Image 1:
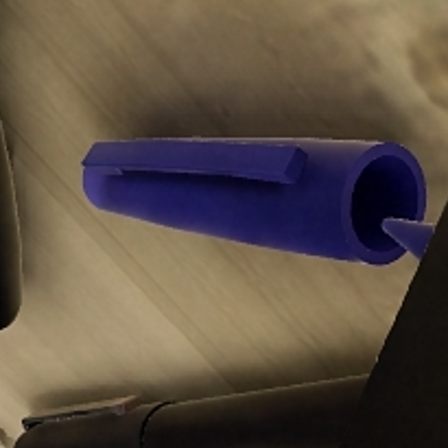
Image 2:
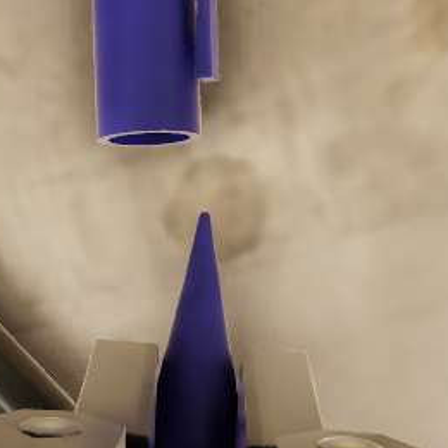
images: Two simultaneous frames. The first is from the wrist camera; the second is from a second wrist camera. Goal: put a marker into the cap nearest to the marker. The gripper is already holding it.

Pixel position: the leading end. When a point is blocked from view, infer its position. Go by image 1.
(385, 223)

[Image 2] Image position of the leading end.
(204, 212)

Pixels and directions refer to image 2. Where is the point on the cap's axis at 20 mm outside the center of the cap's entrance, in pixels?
(156, 316)

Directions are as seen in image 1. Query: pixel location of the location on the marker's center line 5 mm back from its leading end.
(425, 241)

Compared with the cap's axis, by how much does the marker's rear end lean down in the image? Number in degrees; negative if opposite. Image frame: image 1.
+11.7

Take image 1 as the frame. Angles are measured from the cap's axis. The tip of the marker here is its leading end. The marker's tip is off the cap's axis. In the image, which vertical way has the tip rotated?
Up

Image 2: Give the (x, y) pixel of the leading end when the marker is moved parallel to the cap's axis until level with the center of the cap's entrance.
(201, 126)

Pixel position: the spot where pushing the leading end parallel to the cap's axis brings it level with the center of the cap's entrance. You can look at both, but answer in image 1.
(310, 214)

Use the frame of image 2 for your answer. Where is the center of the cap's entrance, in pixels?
(149, 138)

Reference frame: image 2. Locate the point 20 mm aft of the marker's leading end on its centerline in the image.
(196, 397)

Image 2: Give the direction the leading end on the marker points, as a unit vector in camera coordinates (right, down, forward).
[0.06, -0.96, 0.27]

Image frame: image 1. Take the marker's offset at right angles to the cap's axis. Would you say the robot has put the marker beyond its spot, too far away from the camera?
No

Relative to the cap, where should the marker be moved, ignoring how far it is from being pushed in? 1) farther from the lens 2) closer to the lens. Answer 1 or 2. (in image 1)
1

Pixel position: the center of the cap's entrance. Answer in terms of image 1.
(385, 203)

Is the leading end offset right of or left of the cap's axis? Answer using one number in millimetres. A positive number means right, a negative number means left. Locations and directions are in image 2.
+6
